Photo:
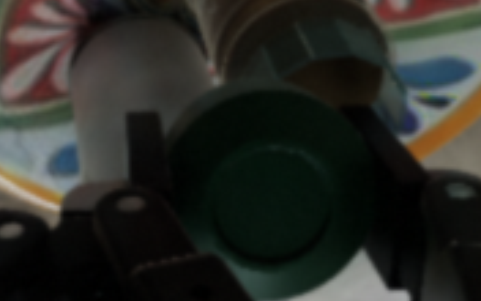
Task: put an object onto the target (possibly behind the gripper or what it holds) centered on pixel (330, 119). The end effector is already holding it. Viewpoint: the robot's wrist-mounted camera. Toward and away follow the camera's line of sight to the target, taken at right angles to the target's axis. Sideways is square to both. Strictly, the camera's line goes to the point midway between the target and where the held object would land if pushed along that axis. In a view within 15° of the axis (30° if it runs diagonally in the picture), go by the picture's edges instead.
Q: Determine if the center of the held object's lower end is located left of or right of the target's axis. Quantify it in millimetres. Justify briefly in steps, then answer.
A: Leading end at x=255, y=174, target at x=330, y=119
Gap along the axis ≈ 10.4 mm
Pushed straight on, it lands at x=244, y=142
Its miss has a component of 88.0 px left
Scale that way ≈ 4.71 px/mm
Offset = 88.0 / 4.71 = 18.7 mm
=> 18.7 mm left

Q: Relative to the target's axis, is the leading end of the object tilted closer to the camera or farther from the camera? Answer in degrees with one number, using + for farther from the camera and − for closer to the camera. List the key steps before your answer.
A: Leading end at x=255, y=174
10 mm back along its center line: x=264, y=190
If it were straight, that would be at x=266, y=208
The difference has a component of 14.4 px closer to the camera
At about 3.82 px/mm, that's 14.4 / 3.82 = 3.8 mm
Its rear end leans asin(3.8 / 10) = 22° that way, so its leading end points farther from the camera
=> 22

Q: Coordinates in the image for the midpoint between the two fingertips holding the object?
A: x=243, y=147

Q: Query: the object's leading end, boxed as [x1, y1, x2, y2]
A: [156, 77, 352, 267]

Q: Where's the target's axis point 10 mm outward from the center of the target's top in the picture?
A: x=345, y=149
